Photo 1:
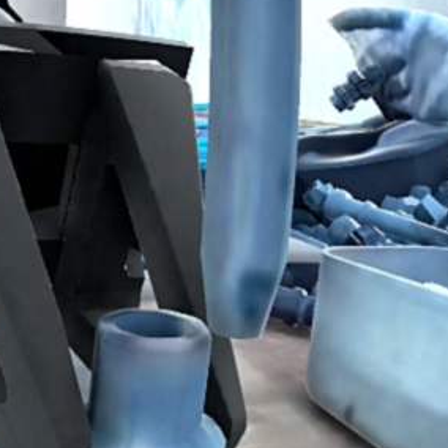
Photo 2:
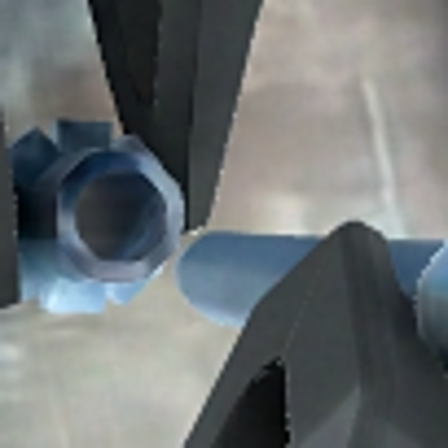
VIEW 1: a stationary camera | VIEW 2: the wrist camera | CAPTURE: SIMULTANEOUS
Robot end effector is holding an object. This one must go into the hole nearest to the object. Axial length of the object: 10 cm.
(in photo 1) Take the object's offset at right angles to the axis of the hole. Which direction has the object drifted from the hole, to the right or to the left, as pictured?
It has drifted to the right.
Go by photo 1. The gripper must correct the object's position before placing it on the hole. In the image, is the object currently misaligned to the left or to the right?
To the right
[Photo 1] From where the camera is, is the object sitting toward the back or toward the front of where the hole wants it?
front
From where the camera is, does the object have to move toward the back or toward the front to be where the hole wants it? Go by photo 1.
back
